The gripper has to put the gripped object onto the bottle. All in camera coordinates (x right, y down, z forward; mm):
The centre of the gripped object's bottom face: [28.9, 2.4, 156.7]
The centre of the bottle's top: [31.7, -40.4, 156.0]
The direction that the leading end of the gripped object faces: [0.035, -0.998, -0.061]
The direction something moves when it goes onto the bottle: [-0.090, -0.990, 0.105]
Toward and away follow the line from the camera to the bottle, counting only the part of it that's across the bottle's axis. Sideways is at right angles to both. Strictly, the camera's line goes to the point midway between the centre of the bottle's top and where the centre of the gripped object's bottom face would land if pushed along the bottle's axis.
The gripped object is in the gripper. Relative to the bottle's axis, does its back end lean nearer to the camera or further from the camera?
further

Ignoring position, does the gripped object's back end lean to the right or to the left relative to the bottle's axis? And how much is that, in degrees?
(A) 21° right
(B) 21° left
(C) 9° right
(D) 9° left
D

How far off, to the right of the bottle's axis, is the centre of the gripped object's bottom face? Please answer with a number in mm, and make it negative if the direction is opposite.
-7.6

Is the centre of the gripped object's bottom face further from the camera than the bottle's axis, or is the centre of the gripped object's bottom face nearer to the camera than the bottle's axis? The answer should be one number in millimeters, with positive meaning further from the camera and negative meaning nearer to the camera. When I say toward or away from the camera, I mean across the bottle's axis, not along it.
3.7
